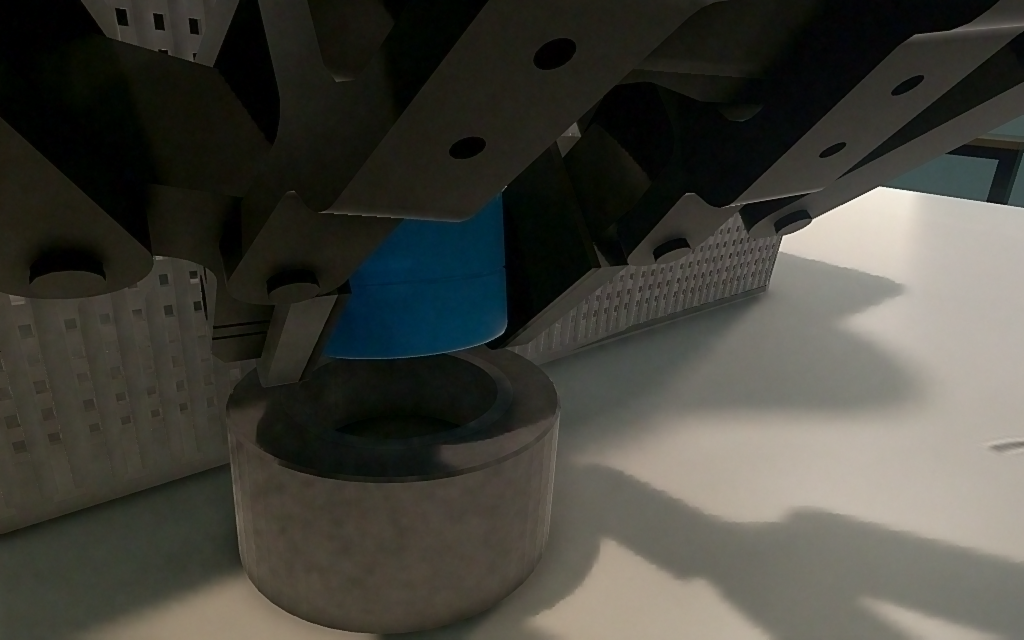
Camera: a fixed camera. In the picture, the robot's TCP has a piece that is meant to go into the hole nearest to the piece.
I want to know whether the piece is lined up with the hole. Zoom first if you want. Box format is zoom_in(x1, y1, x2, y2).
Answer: zoom_in(100, 80, 560, 540)
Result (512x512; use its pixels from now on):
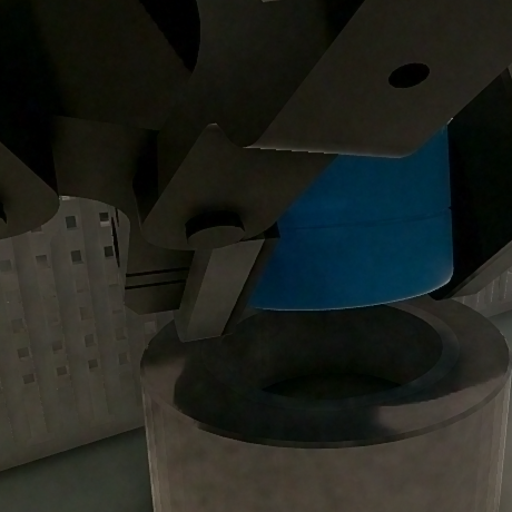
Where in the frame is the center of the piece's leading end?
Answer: x=345, y=288
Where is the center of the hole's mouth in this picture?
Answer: x=333, y=342
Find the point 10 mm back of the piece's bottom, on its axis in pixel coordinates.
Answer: x=339, y=221
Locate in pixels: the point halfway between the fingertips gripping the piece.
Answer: x=330, y=243
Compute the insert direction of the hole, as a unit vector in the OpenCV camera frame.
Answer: [-0.06, 0.94, 0.34]
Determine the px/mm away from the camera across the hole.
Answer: 2.8
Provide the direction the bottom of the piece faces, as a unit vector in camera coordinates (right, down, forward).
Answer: [0.06, 0.98, 0.17]
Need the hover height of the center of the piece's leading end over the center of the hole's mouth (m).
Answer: 0.010
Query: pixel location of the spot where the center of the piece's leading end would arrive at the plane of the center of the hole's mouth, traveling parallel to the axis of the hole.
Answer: x=345, y=351
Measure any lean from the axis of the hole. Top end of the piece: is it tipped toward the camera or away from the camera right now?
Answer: away
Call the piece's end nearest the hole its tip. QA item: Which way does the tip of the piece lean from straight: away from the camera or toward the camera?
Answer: The tip leans 11° toward the camera.
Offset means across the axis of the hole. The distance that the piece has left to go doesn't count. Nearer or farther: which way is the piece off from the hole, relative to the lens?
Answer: Nearer
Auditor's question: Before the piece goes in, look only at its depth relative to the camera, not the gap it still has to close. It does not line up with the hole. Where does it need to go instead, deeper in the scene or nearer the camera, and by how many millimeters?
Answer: Deeper in the scene, 3 mm
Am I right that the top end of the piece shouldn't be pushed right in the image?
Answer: No
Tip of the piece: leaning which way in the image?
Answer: Right
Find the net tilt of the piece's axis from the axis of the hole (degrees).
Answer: 13
